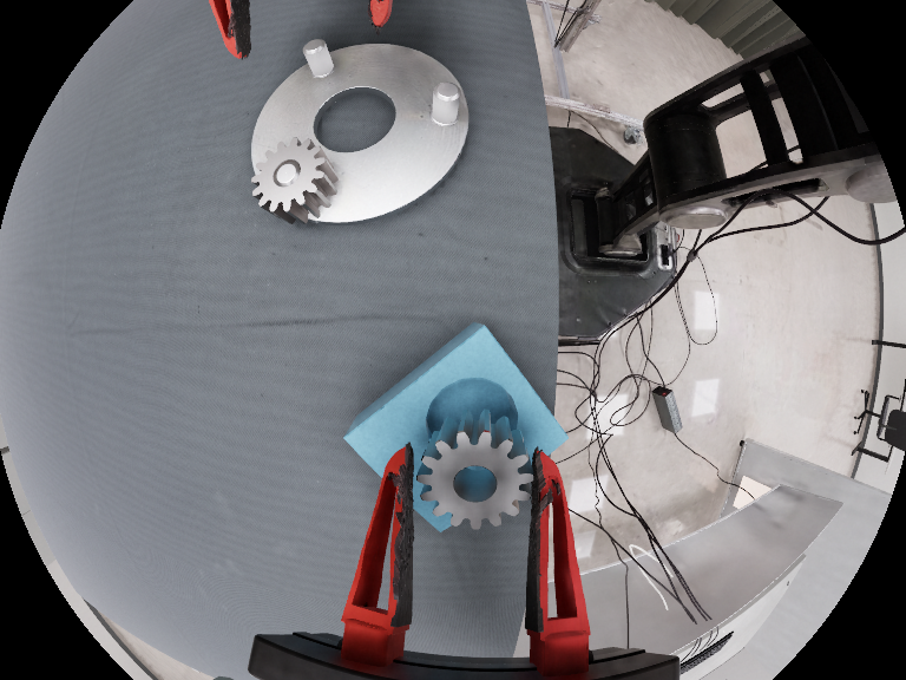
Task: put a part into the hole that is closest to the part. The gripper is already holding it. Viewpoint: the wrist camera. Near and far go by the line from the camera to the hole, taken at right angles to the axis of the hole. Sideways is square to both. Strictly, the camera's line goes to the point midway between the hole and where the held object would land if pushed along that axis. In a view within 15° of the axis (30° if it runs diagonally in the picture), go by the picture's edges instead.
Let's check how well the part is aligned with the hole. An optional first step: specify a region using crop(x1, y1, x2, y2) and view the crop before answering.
crop(360, 320, 540, 500)
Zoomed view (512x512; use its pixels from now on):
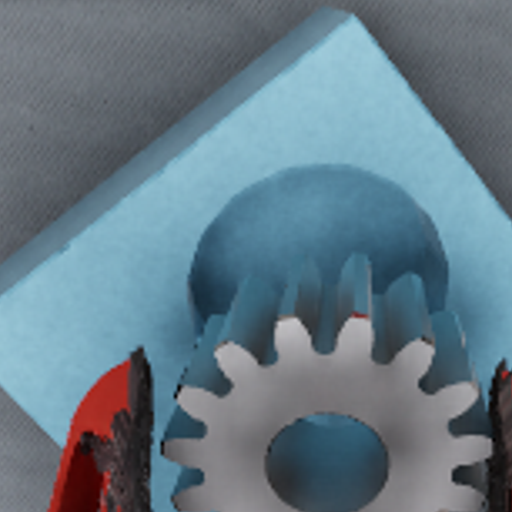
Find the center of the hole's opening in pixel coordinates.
[320, 292]
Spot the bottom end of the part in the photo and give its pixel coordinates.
[333, 382]
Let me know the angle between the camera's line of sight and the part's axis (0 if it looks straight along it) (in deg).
25
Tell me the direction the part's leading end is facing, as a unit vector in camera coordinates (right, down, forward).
[0.10, -0.08, 0.99]
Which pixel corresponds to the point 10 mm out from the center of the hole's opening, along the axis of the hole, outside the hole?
[329, 314]
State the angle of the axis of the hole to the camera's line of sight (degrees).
22
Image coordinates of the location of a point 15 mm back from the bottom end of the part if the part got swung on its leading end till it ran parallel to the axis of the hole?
[350, 429]
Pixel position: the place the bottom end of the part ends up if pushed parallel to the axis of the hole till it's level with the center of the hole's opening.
[317, 338]
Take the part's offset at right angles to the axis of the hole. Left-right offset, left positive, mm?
3.3 mm
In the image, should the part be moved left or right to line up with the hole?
Right
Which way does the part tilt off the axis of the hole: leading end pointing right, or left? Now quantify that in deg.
10° right
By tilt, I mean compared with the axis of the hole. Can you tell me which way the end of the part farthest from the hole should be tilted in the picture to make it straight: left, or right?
Right
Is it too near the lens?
No
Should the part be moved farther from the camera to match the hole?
No
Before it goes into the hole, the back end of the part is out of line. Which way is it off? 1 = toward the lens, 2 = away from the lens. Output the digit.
1
